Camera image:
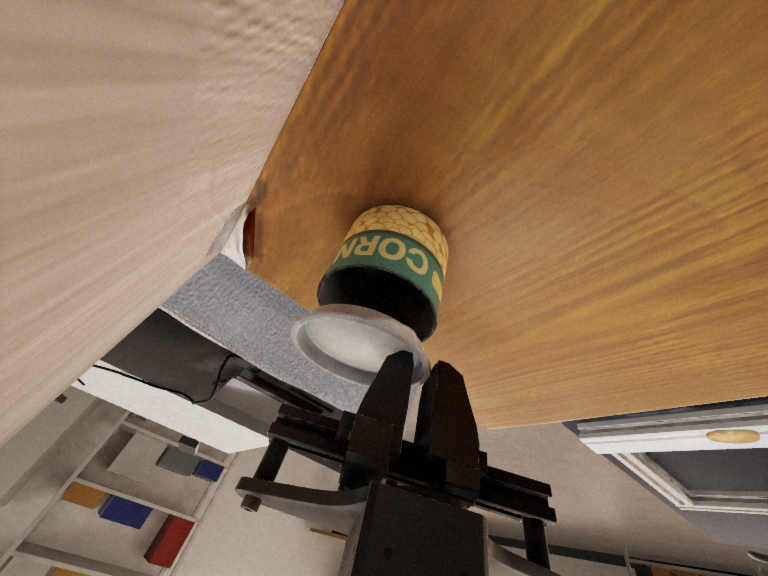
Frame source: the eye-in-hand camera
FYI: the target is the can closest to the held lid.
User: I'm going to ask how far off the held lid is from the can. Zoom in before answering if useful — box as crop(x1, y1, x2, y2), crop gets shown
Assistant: crop(240, 210, 440, 410)
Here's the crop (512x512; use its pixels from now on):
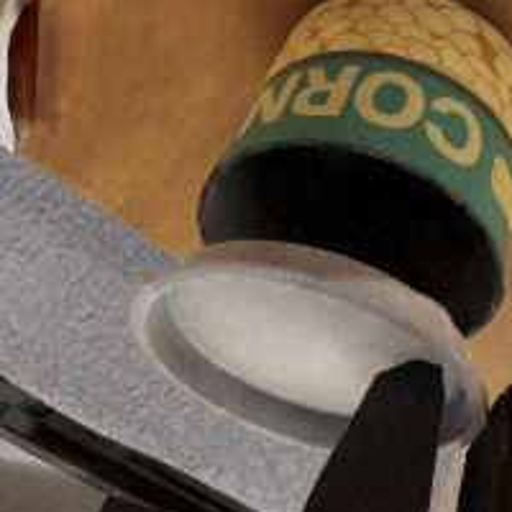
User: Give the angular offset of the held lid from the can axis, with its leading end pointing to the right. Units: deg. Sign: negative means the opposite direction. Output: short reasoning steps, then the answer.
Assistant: Leading end at (316, 338)
10 mm back along its center line: (300, 386)
If it were straight, that would be at (300, 384)
The difference has a component of 1.0 px to the right
At about 5.58 px/mm, that's 1.0 / 5.58 = 0.2 mm
Its rear end leans asin(0.2 / 10) = 1° that way, so its leading end points to the left
Final answer: -1
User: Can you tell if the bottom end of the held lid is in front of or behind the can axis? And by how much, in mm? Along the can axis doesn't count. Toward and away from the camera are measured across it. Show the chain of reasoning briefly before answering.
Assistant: Leading end at (316, 338), can at (346, 260)
Gap along the axis ≈ 19.6 mm
Pushed straight in, it lands at (344, 259)
Its miss has a component of 0.6 px toward the viewer
Scale that way ≈ 2.97 px/mm
Offset = 0.6 / 2.97 = 0.2 mm
Final answer: in front, 0.2 mm
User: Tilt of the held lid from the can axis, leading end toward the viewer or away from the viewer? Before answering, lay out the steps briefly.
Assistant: Leading end at (316, 338)
10 mm back along its center line: (300, 386)
If it were straight, that would be at (300, 384)
The difference has a component of 1.9 px away from the viewer
At about 2.68 px/mm, that's 1.9 / 2.68 = 0.7 mm
Its rear end leans asin(0.7 / 10) = 4° that way, so its leading end points toward the viewer
Final answer: toward
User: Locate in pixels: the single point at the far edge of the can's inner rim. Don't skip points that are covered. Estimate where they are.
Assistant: (318, 336)
